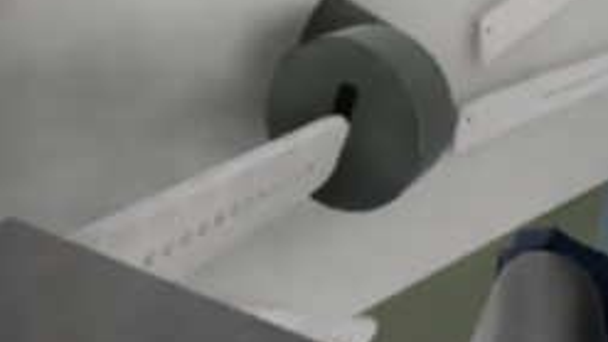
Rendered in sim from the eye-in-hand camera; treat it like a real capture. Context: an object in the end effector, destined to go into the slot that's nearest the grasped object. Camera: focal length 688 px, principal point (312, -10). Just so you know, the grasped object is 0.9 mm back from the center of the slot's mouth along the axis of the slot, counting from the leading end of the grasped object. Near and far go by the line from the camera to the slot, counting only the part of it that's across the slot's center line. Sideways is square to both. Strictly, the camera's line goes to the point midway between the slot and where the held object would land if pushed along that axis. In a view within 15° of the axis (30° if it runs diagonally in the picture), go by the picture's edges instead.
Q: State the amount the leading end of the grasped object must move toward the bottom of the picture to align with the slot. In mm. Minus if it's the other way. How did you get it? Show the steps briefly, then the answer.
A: Leading end at (340, 143), slot at (337, 124)
Gap along the axis ≈ 0.9 mm
Pushed straight in, it lands at (341, 142)
Its miss has a component of 17.3 px toward the bottom of the picture
Scale that way ≈ 4.16 px/mm
Offset = 17.3 / 4.16 = 4.2 mm
Answer: -4.2
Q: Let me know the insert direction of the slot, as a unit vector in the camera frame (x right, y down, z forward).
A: [0.51, -0.09, 0.86]
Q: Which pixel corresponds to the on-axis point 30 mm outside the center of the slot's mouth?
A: (269, 161)
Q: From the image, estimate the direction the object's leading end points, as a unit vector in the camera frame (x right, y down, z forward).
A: [0.52, -0.09, 0.85]
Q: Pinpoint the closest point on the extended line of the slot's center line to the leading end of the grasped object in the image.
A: (336, 125)
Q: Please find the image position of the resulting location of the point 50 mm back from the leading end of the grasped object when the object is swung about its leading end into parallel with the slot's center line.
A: (209, 220)
